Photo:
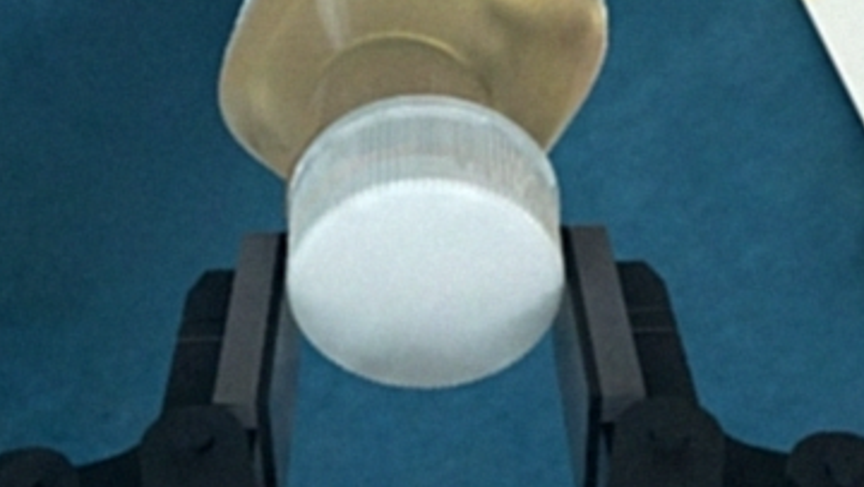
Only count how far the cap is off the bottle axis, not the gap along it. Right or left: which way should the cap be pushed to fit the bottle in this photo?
It should be pushed to the left.
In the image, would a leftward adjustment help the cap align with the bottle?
Yes
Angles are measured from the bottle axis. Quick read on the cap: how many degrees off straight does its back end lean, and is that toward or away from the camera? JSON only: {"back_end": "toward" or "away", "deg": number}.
{"back_end": "away", "deg": 5}
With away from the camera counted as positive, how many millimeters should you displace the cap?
5 mm
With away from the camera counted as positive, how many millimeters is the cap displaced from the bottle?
-5 mm
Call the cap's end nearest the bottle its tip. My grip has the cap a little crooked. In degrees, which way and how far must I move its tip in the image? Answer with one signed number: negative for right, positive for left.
-4°
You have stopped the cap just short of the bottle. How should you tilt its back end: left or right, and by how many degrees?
Left, 4°
